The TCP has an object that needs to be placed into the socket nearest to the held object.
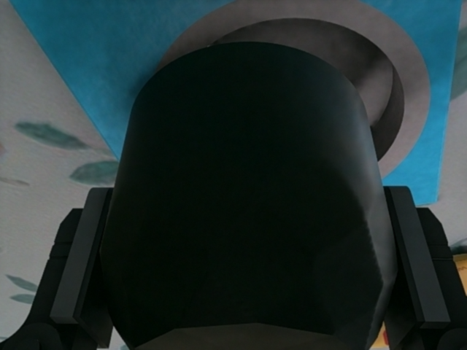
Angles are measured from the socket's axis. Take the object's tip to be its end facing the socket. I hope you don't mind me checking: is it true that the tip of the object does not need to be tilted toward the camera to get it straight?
Yes

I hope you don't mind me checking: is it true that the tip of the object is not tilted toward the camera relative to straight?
No
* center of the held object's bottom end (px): (247, 145)
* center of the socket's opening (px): (284, 127)
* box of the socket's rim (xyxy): [171, 17, 404, 200]
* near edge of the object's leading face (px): (239, 41)
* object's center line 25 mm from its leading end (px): (247, 208)
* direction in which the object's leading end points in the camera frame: [0.02, -0.76, 0.64]
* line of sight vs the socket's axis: 41 deg
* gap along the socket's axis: 8.8 mm
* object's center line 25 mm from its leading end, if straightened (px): (246, 205)
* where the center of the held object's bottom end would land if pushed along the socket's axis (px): (247, 128)
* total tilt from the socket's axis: 3 deg
